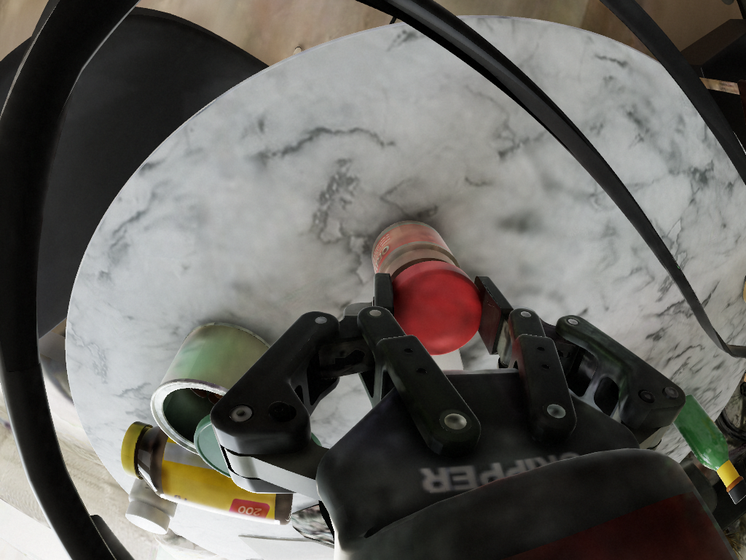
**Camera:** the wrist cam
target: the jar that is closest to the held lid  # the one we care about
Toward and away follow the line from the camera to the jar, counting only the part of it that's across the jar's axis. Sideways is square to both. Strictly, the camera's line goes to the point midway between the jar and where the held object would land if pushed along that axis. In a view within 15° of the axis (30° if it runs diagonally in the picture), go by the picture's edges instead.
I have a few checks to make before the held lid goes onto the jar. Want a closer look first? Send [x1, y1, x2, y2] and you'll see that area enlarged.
[350, 210, 510, 370]
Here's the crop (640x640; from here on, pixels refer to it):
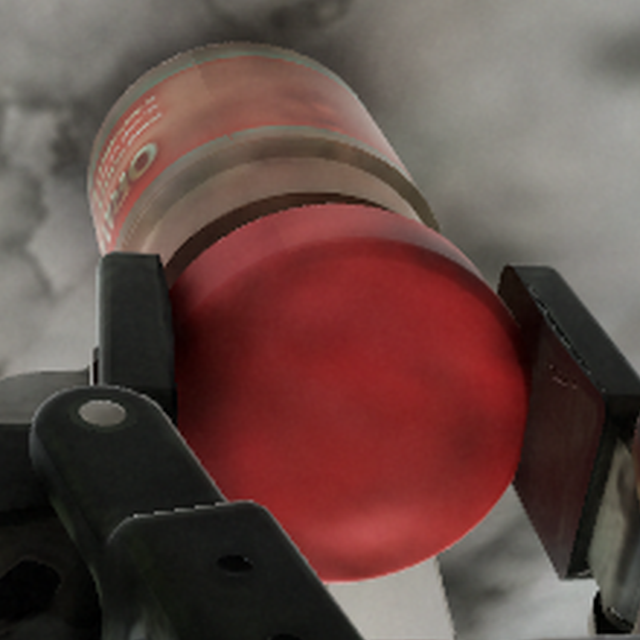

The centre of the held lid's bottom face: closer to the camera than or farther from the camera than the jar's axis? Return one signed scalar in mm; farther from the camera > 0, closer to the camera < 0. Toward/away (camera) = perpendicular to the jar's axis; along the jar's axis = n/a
-1

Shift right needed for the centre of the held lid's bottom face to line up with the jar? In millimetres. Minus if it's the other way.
-1

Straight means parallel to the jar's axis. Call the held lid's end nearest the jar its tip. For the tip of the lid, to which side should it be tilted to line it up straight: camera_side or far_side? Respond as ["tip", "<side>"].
["tip", "camera_side"]

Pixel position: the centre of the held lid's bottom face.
[326, 378]

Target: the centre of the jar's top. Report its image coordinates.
[304, 338]

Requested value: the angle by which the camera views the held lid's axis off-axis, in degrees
29

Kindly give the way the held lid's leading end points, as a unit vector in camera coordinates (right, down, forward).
[-0.03, -0.39, 0.92]

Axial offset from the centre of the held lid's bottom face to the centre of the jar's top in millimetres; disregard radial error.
10 mm

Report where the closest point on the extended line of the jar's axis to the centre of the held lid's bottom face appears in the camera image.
[319, 384]

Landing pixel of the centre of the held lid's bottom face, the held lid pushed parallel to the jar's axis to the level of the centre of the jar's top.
[310, 332]

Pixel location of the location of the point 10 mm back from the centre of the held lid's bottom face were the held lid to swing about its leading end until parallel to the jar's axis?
[343, 426]
